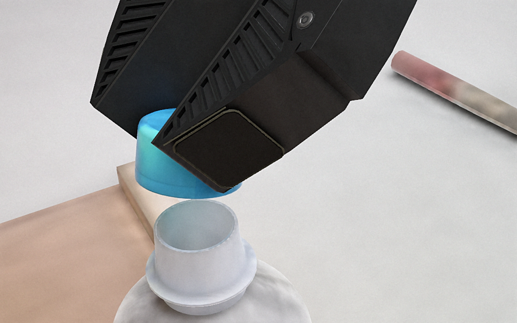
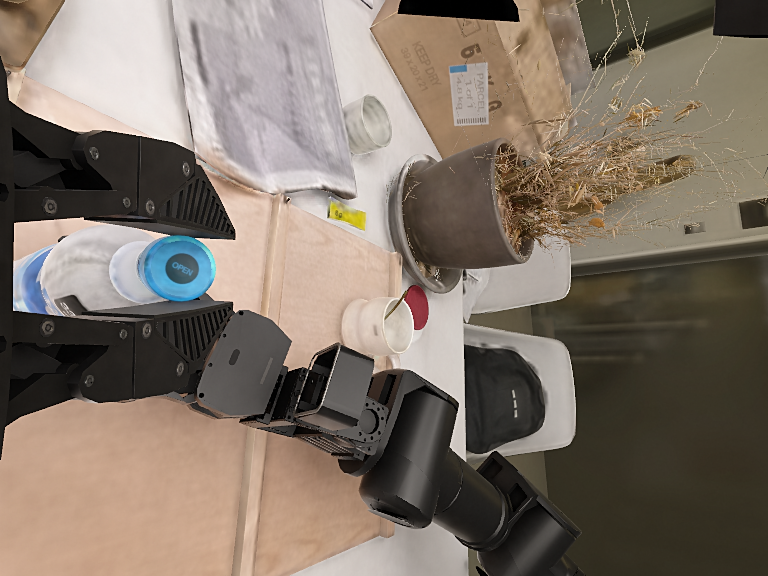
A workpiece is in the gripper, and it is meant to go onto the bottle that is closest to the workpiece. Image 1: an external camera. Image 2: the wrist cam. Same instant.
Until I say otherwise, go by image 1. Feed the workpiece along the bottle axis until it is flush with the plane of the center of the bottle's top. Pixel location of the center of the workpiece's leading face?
x=194, y=221

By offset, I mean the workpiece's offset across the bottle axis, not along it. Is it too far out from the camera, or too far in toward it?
Too far out from the camera, 1.9 mm.

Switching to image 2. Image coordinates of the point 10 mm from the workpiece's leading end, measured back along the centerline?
x=179, y=268

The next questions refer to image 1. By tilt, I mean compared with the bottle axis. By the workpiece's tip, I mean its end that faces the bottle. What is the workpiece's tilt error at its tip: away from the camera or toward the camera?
The tip is off by 17° toward the camera.

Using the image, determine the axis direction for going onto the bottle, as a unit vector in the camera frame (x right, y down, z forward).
[0.07, 0.79, 0.61]

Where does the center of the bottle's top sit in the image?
x=195, y=225

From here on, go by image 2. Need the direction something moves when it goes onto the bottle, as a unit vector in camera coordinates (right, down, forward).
[-0.81, 0.10, 0.57]

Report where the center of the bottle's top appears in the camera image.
x=159, y=268

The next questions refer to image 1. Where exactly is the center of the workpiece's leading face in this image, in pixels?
x=188, y=179

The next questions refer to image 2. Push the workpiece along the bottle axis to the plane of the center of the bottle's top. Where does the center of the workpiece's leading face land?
x=158, y=271

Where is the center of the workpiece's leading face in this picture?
x=174, y=267

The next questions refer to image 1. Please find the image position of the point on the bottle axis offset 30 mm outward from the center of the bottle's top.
x=184, y=144

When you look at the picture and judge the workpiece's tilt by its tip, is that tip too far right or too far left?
The tip is too far left.
